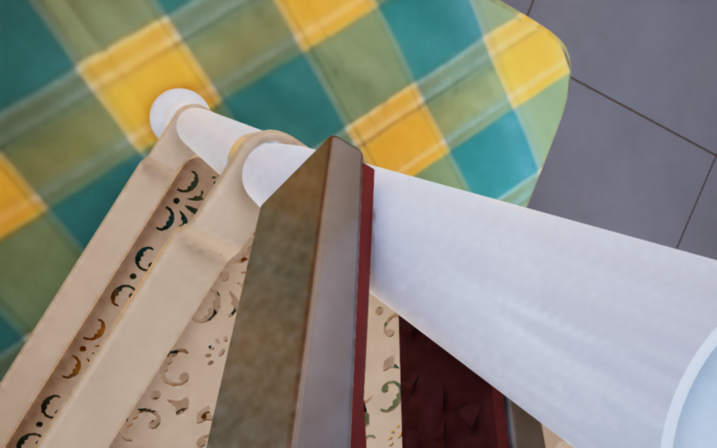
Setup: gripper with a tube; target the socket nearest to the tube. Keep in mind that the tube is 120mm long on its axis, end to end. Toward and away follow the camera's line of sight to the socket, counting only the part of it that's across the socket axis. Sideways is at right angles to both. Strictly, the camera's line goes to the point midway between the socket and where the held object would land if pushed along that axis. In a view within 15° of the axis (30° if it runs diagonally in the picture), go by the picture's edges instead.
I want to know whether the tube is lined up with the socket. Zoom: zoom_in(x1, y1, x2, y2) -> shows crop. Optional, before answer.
zoom_in(220, 100, 350, 230)
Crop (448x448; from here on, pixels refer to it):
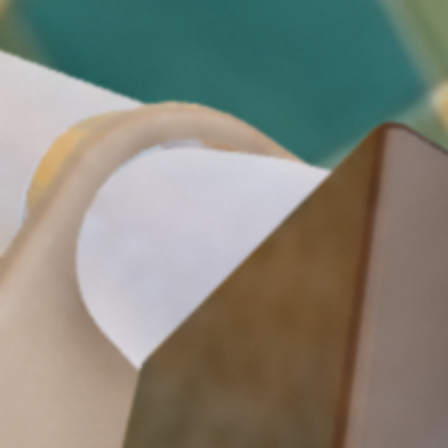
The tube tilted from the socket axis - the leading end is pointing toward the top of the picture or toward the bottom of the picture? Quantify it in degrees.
down, 2°
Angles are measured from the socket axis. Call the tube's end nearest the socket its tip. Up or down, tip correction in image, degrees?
Up 2°
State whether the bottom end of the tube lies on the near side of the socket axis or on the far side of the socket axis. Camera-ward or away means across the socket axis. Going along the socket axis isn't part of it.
near side
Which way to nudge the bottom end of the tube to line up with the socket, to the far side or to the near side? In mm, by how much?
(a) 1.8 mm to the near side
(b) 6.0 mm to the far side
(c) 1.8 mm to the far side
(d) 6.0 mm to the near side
c
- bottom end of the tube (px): (183, 257)
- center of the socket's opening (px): (192, 254)
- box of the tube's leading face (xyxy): [74, 146, 289, 365]
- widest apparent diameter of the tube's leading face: 222 px
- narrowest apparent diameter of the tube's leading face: 213 px
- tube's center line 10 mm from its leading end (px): (225, 278)
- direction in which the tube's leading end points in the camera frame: [-0.39, -0.20, 0.90]
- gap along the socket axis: 4.4 mm
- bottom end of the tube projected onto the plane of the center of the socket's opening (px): (167, 247)
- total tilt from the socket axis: 2°
